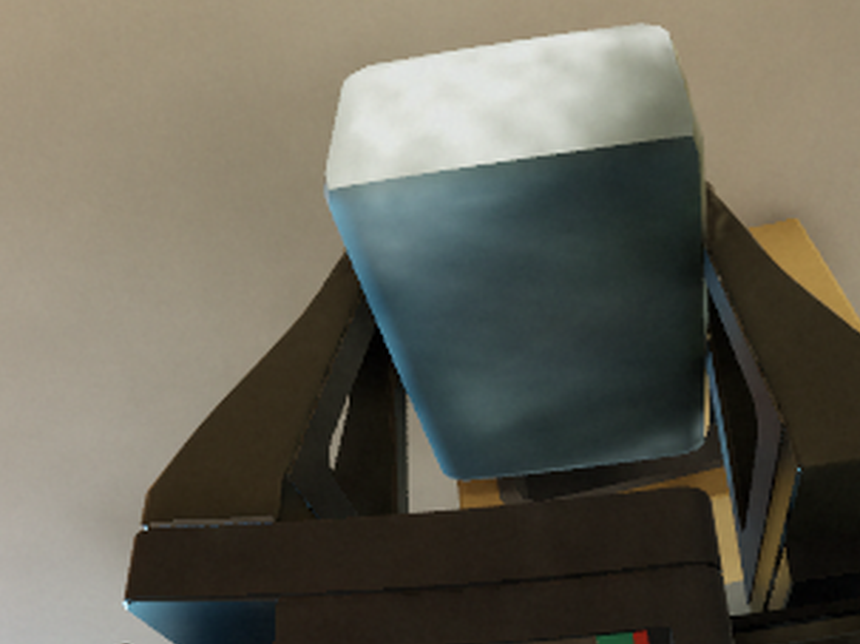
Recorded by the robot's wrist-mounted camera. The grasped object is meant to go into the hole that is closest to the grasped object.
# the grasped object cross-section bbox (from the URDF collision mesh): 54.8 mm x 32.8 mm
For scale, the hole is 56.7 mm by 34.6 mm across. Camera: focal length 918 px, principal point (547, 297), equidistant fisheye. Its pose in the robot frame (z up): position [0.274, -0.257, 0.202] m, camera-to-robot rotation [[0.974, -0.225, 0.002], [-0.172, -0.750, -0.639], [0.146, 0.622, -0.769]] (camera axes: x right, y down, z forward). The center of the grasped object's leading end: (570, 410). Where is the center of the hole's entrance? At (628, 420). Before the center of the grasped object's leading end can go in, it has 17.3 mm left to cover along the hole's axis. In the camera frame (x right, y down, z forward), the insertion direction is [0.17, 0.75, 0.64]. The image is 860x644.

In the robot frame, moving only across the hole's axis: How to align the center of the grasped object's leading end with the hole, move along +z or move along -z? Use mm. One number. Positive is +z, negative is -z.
-8.9
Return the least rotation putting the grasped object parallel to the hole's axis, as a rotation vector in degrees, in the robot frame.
[-8, 0, 1]
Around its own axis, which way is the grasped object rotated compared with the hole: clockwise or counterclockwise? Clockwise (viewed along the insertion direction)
Clockwise
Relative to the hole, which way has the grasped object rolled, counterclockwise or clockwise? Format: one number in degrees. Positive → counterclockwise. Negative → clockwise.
-7
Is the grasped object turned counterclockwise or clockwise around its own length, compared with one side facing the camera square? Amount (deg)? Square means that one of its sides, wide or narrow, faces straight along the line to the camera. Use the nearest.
Clockwise, 6°
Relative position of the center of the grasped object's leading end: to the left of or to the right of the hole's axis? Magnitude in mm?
Left, 12.2 mm
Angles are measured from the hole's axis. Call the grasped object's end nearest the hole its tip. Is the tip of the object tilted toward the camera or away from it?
away
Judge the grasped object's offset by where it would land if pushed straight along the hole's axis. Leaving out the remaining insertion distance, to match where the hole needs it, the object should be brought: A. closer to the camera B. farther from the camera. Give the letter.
B
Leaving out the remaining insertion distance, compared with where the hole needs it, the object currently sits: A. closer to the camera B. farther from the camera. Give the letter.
A
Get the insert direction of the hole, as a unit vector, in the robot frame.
[0.00, -1.00, 0.00]
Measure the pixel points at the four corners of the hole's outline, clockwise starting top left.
(500, 396), (725, 343), (769, 446), (518, 506)
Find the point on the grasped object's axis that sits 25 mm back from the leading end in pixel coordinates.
(554, 336)
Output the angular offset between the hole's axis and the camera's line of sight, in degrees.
42°
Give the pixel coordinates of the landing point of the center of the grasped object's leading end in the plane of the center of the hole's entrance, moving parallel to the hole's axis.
(582, 461)
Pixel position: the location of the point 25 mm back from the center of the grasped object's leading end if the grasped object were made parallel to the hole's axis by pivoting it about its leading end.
(550, 324)
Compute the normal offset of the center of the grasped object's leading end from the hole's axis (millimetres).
15.4 mm
